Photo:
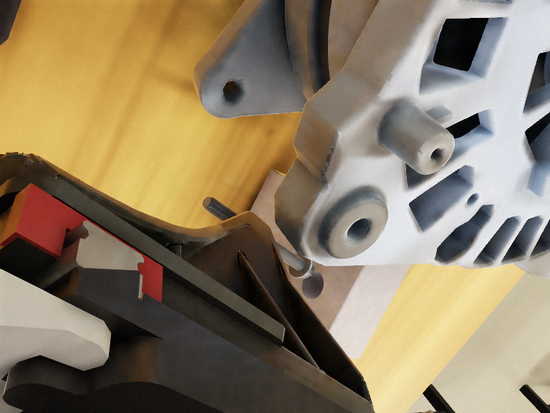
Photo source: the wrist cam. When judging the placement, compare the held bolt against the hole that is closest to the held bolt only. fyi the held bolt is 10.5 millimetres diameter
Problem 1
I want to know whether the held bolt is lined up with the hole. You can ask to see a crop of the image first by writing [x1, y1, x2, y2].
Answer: [270, 240, 390, 360]
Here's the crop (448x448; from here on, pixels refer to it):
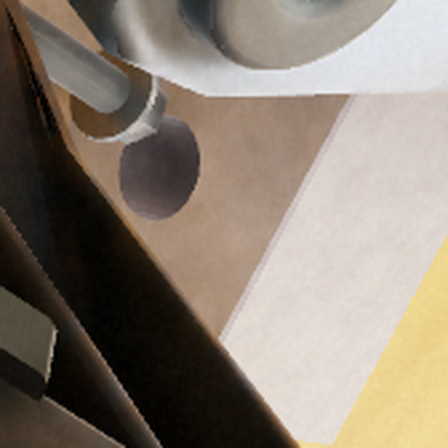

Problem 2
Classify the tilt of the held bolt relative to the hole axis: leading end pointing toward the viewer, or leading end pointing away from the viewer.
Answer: Away

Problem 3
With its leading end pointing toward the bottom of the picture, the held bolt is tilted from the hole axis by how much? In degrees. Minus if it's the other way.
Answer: 12

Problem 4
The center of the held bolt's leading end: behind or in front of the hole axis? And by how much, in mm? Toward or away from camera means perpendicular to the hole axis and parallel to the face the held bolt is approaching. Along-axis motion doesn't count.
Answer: 4 mm in front

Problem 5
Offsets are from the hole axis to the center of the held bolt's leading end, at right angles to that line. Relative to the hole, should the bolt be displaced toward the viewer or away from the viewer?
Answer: Away from the viewer
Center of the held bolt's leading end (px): [141, 112]
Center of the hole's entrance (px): [158, 167]
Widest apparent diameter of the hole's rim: 108 px
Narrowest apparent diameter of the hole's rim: 80 px
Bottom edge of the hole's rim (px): [145, 220]
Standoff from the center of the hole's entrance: 9 mm
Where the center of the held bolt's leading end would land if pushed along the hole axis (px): [197, 127]
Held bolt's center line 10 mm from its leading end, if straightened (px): [78, 94]
